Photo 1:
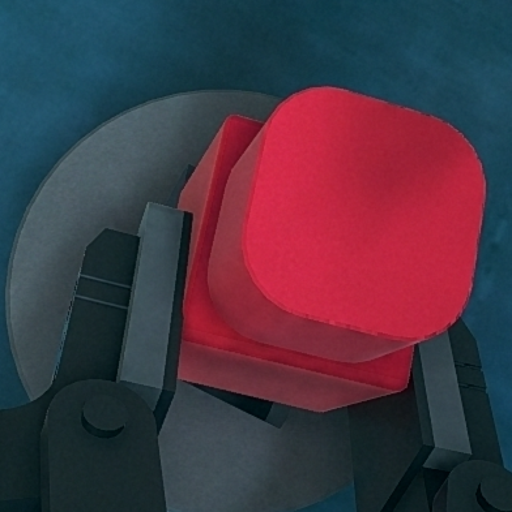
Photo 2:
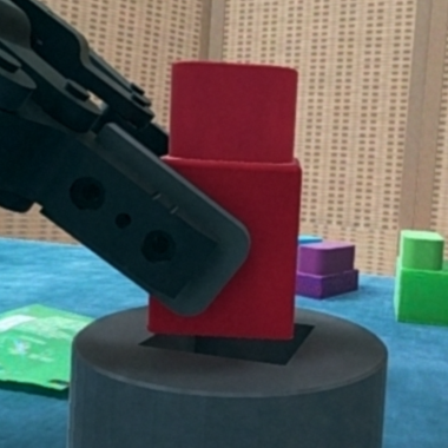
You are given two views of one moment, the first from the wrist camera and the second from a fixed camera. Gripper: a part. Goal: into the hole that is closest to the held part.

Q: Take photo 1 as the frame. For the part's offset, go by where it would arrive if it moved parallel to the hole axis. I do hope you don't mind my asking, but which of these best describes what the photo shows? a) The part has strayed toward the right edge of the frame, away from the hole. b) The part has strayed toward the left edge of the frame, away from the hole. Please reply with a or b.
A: a
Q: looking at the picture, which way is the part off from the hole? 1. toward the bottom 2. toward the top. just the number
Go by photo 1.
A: 1
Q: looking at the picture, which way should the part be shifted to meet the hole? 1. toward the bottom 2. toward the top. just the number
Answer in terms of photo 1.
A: 2
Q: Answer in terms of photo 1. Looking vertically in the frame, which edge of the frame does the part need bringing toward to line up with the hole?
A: The top edge
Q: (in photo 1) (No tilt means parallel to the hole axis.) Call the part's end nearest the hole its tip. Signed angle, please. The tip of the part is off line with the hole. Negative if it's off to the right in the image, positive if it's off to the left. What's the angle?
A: 5°
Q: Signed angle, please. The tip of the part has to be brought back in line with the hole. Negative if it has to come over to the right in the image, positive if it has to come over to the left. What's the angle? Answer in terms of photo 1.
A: -5°
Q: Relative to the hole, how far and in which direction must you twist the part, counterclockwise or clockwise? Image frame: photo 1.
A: Twist it 14° clockwise.
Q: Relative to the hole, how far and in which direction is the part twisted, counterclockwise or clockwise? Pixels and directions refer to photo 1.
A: It's twisted 14° counterclockwise.
